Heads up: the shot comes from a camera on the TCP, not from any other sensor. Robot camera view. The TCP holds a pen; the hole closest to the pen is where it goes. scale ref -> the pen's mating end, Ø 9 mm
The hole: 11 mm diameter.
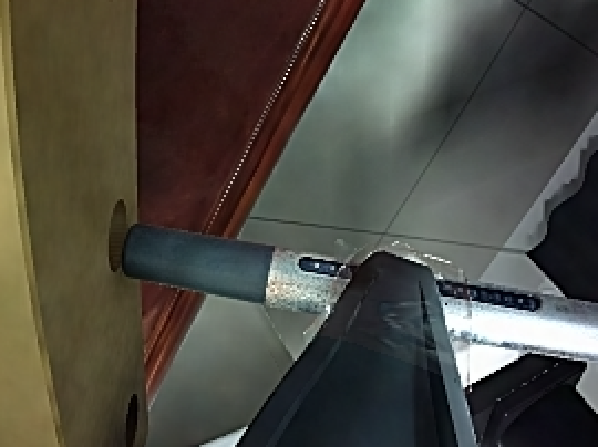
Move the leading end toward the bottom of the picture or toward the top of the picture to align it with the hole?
up
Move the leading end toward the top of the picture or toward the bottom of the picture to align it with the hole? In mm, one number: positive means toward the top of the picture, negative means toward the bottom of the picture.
1.9
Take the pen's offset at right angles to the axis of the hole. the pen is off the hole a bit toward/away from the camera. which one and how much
away, 3.5 mm
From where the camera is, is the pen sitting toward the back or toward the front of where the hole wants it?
back
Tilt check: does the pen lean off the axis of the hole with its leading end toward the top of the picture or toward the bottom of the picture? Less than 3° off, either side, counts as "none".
up
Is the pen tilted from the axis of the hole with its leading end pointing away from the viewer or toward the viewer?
away
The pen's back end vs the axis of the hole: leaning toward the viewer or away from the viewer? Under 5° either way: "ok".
ok
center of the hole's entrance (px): (117, 235)
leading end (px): (128, 249)
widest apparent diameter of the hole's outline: 74 px
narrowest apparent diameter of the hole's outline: 18 px
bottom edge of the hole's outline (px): (114, 272)
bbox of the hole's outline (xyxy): [108, 199, 126, 272]
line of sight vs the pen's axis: 74°
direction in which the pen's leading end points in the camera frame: [-0.98, -0.18, 0.04]
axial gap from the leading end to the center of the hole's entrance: 1.1 mm
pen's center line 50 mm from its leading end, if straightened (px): (449, 280)
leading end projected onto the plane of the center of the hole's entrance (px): (122, 248)
